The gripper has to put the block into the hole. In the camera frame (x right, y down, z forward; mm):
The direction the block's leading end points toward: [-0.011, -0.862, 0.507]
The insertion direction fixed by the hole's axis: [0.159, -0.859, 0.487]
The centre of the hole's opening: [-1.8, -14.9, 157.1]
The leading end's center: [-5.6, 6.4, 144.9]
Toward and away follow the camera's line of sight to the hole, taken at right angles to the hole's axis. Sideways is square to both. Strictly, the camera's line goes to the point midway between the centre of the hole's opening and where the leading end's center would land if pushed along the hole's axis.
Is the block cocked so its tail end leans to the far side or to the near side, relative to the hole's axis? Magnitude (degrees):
near side, 2°

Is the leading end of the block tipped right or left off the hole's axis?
left

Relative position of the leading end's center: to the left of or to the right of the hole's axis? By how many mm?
right, 0.2 mm
